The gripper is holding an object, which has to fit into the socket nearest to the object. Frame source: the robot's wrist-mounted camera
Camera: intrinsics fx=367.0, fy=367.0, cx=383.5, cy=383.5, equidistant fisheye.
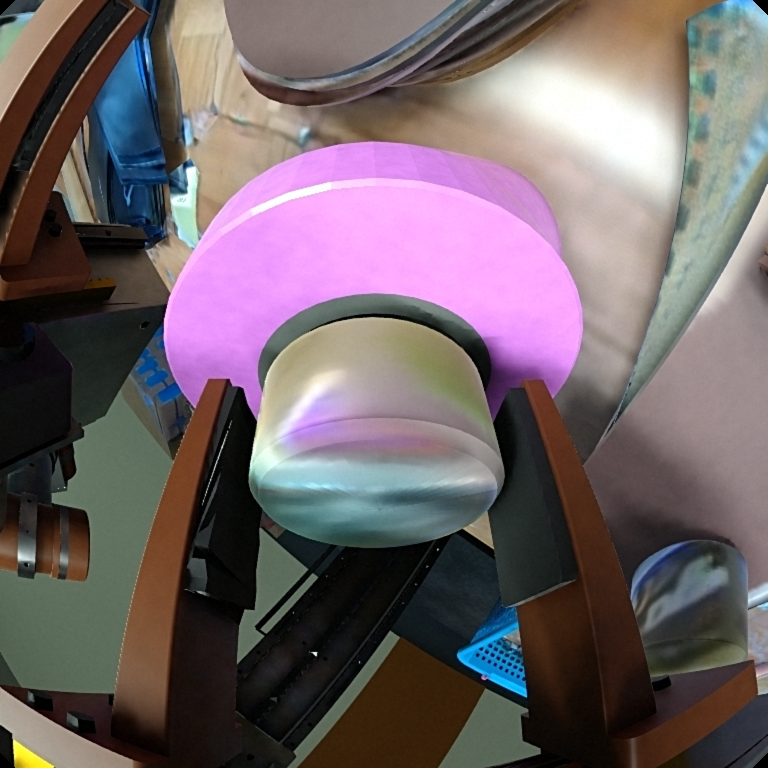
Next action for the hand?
Tilt the object's back end 7 deg farther from the camera, pivoting on its leading end. Shift the object 0.88 cm farther from the camera. Then push it straight in.
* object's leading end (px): (374, 410)
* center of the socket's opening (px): (375, 388)
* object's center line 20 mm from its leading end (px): (376, 495)
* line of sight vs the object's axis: 50 deg
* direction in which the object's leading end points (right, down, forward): [-0.04, -0.72, 0.69]
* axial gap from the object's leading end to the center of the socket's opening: 1.23 cm
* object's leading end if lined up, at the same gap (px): (377, 431)
